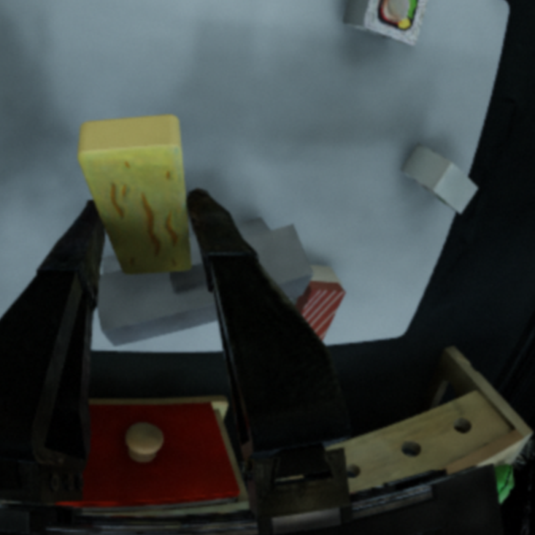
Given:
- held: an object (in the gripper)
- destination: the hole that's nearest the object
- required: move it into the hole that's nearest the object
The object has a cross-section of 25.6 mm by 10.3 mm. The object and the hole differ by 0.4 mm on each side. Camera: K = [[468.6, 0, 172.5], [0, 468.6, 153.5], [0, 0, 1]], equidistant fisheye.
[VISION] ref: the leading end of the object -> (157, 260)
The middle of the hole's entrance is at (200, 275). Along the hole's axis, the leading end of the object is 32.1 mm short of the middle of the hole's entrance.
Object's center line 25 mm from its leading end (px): (149, 230)
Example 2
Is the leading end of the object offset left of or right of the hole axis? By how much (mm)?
16 mm left
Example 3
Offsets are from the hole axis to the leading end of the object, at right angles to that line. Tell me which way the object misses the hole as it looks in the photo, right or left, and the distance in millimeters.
Left, 16 millimeters
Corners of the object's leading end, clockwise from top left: (124, 250), (189, 246), (191, 271), (124, 275)
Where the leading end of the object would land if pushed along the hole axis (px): (164, 289)
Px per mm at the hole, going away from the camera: 2.1
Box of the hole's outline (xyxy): [168, 256, 232, 294]
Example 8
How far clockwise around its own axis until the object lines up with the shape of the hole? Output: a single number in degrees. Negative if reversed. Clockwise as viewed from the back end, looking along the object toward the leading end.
-11
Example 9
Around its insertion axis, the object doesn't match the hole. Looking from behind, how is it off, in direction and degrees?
Clockwise by 11°
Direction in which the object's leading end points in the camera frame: [0.07, 0.60, 0.80]
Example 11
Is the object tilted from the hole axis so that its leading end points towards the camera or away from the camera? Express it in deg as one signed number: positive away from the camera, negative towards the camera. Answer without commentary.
-1
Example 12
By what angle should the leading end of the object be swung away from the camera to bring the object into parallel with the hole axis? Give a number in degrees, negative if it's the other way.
+1
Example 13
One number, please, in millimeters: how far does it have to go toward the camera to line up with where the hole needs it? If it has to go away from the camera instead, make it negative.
-4 mm
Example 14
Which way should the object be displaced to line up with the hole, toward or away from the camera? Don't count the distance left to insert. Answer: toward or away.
away
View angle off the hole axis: 21°
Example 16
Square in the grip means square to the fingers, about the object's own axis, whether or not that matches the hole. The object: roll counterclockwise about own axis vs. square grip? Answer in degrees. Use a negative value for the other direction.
+1
